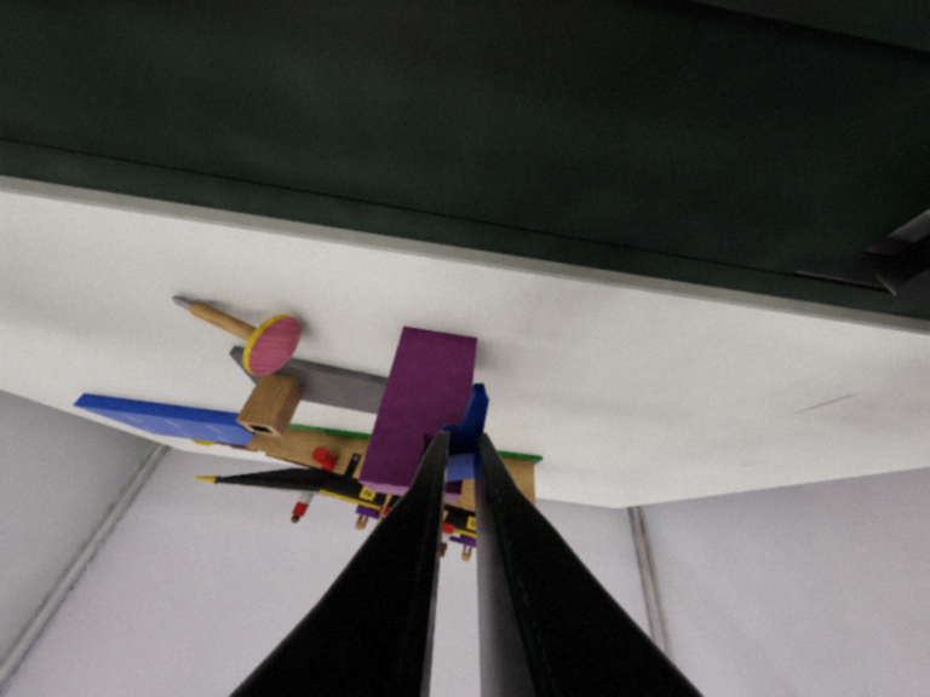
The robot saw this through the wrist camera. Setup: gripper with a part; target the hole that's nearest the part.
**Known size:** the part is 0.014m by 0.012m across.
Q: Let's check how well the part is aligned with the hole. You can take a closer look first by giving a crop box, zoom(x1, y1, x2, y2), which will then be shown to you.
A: zoom(400, 390, 530, 520)
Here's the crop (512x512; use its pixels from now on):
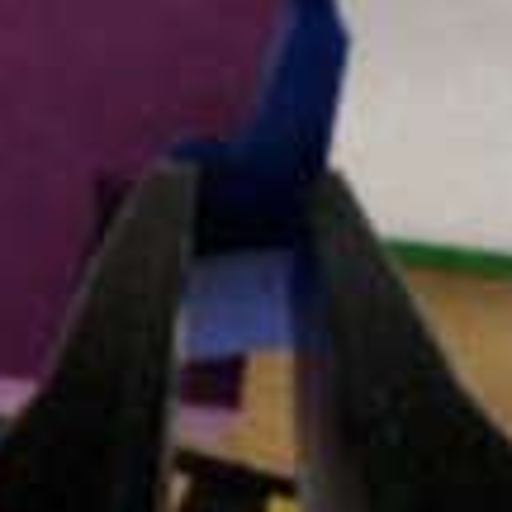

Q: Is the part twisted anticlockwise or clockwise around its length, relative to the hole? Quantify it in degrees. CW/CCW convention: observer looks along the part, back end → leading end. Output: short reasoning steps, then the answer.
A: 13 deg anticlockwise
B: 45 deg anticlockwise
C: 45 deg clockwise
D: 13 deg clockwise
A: Across its leading end, its midline runs from (174, 306) to (298, 291)
Matched to the hole, that would run from (174, 292) to (299, 305)
So it's rolled about 13° anticlockwise
=> A

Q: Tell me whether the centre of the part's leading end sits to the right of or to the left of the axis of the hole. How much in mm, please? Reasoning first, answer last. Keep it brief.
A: Leading end at (236, 298), hole at (151, 242)
Gap along the axis ≈ 10.6 mm
Pushed straight in, it lands at (227, 316)
Its miss has a component of 78.4 px to the right
Scale that way ≈ 8.21 px/mm
Offset = 78.4 / 8.21 = 9.5 mm
=> 9.5 mm right

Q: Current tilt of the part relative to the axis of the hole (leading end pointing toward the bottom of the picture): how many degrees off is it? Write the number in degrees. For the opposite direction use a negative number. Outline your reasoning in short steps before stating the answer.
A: Leading end at (236, 298)
50 mm back along its center line: (254, 57)
If it were straight, that would be at (307, 165)
The difference has a component of 109.6 px toward the top of the picture
At about 12.7 px/mm, that's 109.6 / 12.7 = 8.6 mm
Its back end leans asin(8.6 / 50) = 10° that way, so its leading end points toward the bottom of the picture
=> 10

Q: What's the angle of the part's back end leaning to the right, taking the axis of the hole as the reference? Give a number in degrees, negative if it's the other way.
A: -4

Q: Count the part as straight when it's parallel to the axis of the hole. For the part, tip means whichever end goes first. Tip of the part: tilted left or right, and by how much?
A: Right by 4°

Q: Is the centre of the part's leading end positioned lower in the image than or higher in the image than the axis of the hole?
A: Lower

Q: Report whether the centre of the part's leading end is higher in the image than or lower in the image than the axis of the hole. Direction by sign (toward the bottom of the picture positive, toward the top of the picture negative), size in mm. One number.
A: 8.3

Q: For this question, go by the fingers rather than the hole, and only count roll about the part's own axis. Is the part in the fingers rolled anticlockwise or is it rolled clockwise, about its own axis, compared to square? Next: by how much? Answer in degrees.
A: 9 deg anticlockwise

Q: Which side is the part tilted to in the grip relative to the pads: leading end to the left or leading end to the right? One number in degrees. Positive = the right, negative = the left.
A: 0
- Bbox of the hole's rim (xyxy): [74, 175, 224, 313]
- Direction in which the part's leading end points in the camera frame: [-0.04, 0.69, 0.73]
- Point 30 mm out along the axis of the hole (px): (163, 171)
